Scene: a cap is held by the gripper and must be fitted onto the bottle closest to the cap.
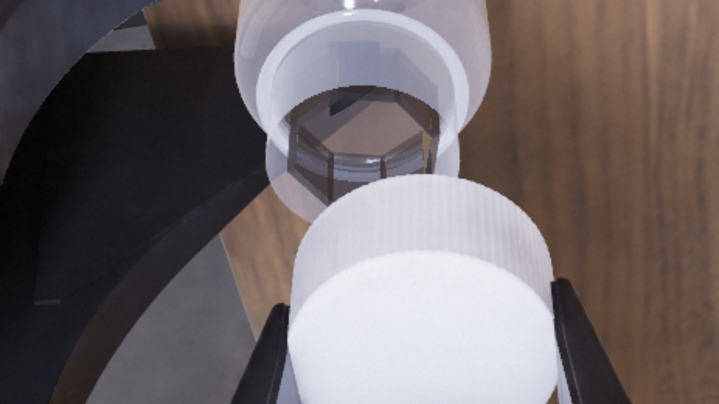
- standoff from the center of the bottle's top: 34.9 mm
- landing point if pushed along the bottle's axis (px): (413, 127)
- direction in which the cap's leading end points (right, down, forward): [0.04, -0.61, 0.79]
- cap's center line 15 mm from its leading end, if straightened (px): (426, 359)
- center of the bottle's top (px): (363, 153)
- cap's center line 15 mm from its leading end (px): (423, 349)
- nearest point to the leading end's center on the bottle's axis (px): (364, 307)
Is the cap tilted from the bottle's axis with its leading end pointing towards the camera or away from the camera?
away
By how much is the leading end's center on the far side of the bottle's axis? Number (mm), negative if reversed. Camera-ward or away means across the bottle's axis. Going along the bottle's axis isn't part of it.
-5.2
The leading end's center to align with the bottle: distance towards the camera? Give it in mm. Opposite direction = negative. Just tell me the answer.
-5.2
